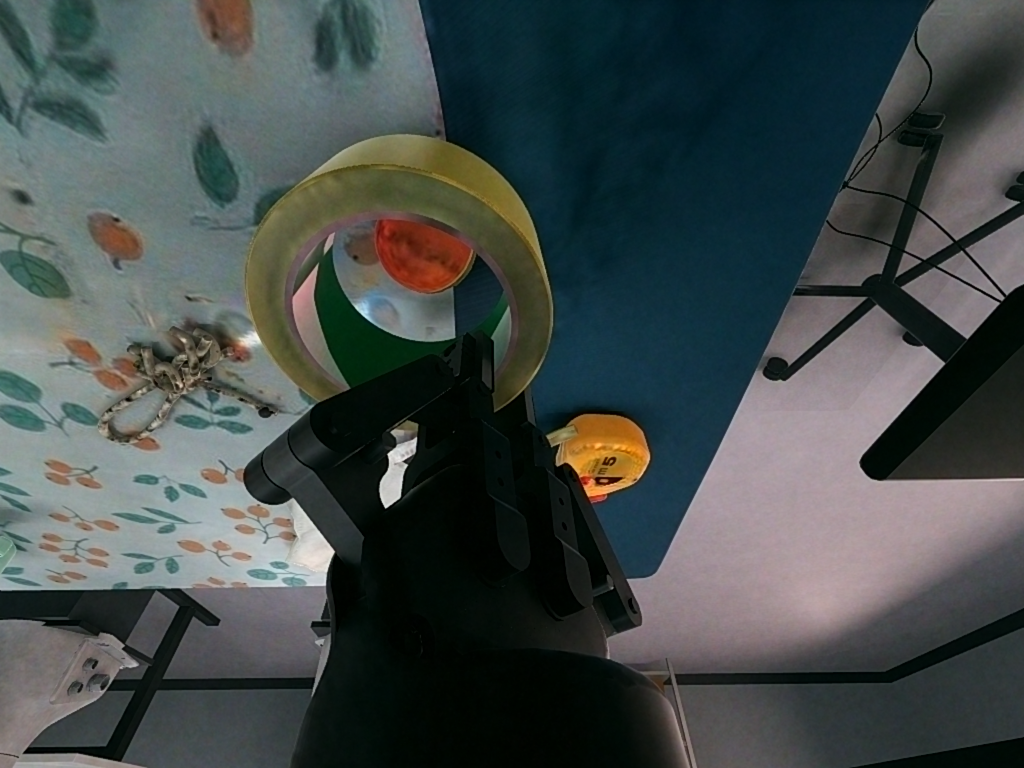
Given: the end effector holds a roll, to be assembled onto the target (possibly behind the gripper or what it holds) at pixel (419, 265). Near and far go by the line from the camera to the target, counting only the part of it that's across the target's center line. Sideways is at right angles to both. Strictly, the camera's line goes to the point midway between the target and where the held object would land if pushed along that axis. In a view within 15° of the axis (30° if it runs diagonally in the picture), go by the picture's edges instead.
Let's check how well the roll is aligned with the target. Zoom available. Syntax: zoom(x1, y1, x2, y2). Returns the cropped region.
zoom(280, 70, 640, 430)
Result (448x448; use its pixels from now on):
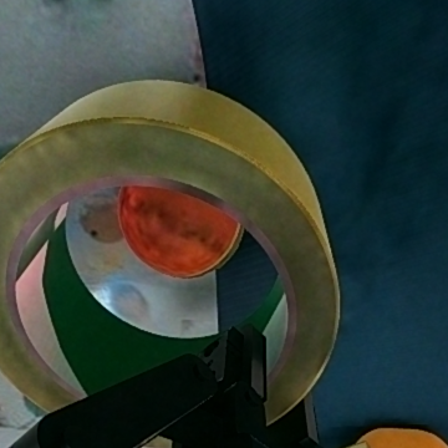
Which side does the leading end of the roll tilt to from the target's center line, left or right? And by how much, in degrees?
0.4° left
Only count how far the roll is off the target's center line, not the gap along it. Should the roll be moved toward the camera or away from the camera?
away from the camera
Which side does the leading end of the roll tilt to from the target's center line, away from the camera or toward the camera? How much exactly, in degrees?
4.5° away
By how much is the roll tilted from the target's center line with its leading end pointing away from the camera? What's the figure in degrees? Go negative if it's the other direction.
4.5
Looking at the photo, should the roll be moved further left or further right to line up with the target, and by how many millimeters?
Further left, 1.6 mm
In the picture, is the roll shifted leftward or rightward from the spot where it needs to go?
It's shifted rightward.
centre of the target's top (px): (173, 242)
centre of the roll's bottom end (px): (176, 249)
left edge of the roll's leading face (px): (19, 192)
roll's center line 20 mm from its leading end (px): (168, 275)
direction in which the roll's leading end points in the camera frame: [-0.04, -0.63, 0.78]
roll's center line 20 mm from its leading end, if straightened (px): (167, 279)
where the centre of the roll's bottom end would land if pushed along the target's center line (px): (178, 240)
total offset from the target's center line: 2.3 mm
